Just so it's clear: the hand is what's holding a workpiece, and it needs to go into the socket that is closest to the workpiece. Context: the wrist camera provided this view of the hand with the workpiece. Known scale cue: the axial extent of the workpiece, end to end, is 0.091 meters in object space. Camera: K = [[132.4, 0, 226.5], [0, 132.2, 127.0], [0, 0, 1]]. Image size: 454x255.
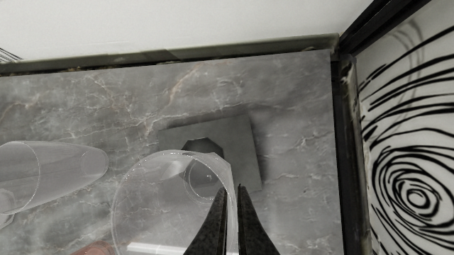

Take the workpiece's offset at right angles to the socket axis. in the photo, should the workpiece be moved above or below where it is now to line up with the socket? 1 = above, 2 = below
1
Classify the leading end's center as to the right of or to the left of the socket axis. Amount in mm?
11.3 mm right
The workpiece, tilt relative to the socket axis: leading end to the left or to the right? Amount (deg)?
0°
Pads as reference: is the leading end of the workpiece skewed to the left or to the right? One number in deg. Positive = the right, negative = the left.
5
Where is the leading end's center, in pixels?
(208, 177)
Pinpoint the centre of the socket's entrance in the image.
(200, 162)
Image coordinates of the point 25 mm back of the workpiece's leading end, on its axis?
(202, 183)
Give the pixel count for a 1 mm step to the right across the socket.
0.7
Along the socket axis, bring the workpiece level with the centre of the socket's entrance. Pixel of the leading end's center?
(208, 177)
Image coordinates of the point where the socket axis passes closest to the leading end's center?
(200, 162)
